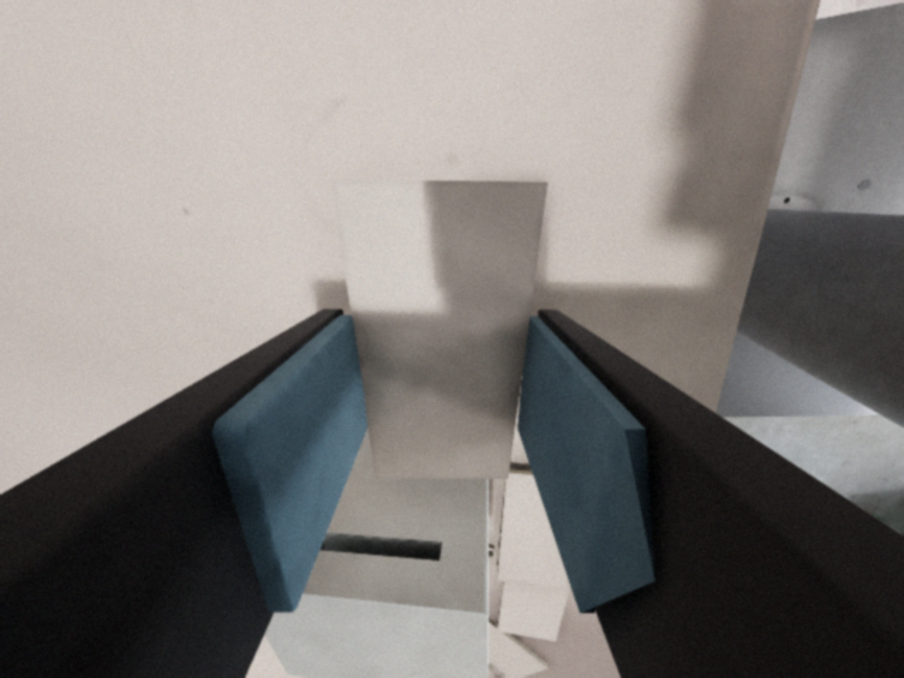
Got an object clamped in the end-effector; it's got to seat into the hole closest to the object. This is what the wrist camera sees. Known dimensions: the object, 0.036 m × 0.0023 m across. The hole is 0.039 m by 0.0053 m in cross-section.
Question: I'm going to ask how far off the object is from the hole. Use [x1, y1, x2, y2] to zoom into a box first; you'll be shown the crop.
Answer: [120, 90, 670, 640]
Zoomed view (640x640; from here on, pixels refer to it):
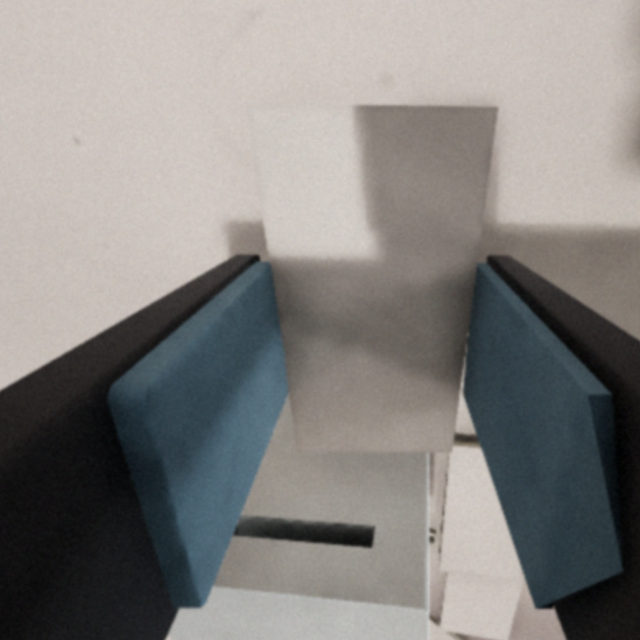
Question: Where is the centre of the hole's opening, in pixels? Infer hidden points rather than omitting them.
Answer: (298,530)
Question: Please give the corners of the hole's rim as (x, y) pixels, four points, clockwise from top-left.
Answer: (231,514), (375,525), (372,548), (221,534)
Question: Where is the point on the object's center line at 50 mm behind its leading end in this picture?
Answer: (373,247)
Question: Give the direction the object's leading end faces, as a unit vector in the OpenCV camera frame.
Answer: [-0.01, 0.89, 0.45]
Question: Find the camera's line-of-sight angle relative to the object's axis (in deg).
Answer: 39°
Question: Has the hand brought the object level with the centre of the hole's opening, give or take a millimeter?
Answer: no
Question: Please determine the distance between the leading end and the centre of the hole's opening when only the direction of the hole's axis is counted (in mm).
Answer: 24.0 mm
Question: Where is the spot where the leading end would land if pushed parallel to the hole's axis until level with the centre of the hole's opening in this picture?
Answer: (380,514)
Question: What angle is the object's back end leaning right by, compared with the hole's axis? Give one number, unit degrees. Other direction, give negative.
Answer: 3
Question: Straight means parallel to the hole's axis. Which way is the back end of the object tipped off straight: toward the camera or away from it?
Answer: The back end is tipped toward the camera.
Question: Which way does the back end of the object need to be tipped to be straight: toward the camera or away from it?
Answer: The back end needs to be tipped away from the camera.
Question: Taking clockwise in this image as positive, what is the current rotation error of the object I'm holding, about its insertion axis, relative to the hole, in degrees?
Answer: -7°
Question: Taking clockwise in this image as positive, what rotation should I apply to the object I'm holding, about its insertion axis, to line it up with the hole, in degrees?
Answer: +7°
